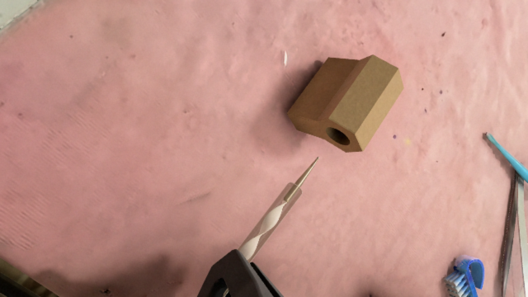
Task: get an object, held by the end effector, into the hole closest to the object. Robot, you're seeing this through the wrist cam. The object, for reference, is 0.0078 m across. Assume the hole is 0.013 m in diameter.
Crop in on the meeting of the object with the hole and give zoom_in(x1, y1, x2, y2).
zoom_in(240, 90, 380, 230)
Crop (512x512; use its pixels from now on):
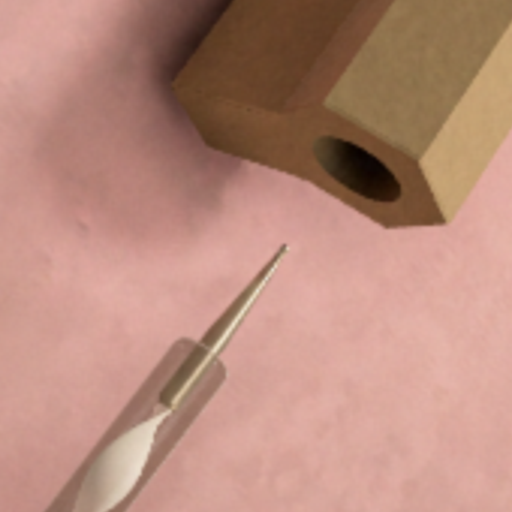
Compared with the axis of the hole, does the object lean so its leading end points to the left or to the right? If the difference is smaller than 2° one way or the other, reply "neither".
right
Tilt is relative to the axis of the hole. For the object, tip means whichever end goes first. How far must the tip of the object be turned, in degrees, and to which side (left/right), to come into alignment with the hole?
3 degrees, left
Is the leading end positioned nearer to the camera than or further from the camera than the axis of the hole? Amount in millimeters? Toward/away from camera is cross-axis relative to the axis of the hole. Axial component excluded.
4 mm nearer
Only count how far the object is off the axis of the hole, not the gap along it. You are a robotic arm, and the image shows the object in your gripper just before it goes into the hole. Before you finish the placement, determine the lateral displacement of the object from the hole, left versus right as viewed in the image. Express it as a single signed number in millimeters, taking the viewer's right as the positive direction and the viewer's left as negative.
-2 mm
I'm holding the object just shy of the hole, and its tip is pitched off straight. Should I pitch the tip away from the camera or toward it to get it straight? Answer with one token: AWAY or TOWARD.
AWAY
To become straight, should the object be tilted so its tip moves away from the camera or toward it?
It should be tilted so its tip moves away from the camera.
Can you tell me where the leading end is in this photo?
(287, 245)
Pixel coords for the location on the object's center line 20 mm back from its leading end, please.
(188, 374)
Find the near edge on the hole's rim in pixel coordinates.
(368, 152)
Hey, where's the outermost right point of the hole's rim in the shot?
(399, 198)
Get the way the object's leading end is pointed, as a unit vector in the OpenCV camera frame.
[0.61, -0.77, 0.19]
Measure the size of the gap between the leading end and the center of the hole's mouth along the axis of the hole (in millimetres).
15
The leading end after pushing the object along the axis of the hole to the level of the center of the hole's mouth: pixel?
(351, 151)
